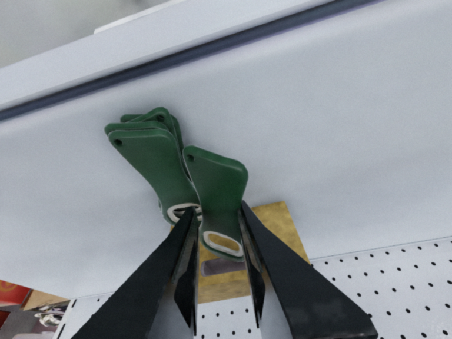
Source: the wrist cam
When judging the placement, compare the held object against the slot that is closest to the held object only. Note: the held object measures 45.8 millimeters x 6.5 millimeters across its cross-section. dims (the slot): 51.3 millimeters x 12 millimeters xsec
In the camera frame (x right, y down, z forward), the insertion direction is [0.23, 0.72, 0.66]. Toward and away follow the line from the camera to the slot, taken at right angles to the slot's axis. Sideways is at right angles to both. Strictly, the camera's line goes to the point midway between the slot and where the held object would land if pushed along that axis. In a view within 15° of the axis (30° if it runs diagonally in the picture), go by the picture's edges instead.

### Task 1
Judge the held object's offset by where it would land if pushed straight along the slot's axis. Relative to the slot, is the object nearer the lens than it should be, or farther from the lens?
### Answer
Farther
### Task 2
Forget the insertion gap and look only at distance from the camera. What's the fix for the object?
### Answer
Move it toward the camera.
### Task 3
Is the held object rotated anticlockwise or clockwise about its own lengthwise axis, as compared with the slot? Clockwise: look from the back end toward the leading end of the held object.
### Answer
clockwise
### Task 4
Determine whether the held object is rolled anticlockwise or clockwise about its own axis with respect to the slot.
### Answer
clockwise
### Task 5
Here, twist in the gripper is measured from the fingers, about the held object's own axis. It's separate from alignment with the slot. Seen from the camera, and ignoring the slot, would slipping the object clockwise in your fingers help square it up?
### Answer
No
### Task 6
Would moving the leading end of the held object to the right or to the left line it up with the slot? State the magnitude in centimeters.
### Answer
right, 0.17 cm
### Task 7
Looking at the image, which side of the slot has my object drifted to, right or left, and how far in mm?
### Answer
Left, 1.7 mm
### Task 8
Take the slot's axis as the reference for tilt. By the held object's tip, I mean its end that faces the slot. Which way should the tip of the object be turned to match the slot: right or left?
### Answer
Right
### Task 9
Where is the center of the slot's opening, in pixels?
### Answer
[231, 263]
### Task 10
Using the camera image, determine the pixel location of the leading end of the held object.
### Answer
[225, 257]
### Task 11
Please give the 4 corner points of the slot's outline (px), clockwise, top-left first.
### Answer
[203, 261], [258, 251], [261, 265], [203, 276]
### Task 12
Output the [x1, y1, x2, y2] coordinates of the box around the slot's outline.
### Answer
[203, 251, 261, 276]
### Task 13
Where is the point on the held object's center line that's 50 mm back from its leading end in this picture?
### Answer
[220, 221]
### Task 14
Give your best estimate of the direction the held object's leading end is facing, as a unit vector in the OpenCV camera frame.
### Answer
[0.07, 0.79, 0.61]
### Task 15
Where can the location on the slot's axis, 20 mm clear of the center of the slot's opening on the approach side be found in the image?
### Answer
[226, 254]
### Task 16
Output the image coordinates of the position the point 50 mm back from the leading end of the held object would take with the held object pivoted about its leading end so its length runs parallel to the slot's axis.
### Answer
[208, 228]
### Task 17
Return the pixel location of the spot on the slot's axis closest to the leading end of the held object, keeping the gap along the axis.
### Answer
[229, 260]
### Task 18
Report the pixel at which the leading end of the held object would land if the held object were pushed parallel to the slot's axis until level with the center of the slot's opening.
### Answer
[227, 260]
